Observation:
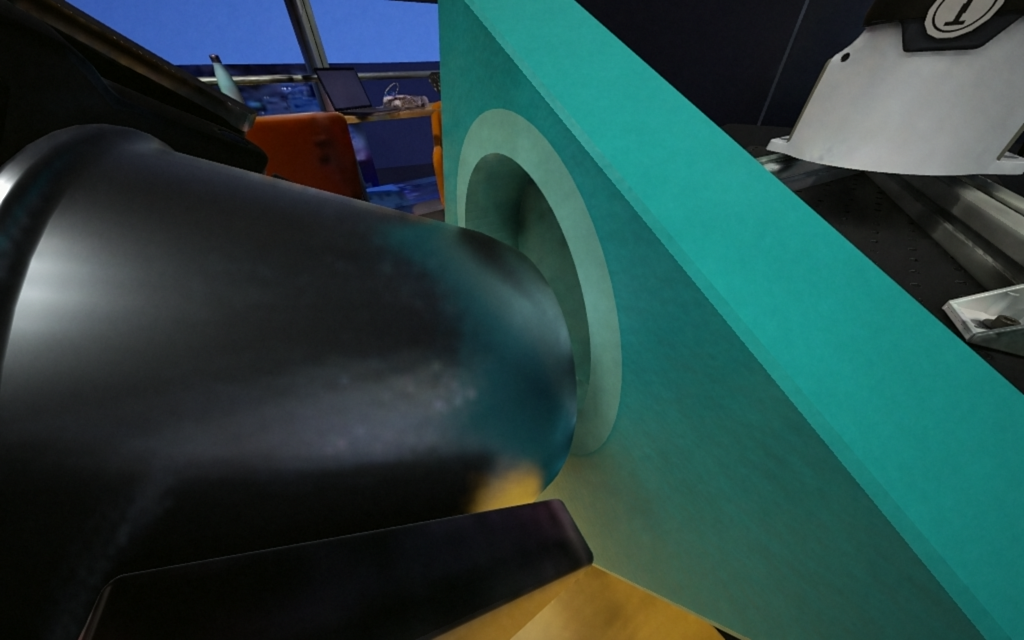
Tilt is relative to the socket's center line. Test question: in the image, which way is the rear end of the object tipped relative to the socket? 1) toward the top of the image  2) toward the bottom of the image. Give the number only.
1

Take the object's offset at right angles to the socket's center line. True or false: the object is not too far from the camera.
True

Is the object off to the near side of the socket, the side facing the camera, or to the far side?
near

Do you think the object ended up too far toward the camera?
Yes

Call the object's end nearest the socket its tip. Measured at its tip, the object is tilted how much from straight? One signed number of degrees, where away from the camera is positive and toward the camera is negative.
+11°

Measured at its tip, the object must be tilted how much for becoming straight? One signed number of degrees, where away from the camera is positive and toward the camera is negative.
-11°

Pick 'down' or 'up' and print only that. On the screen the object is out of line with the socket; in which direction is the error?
down

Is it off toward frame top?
No

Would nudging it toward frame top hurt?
No
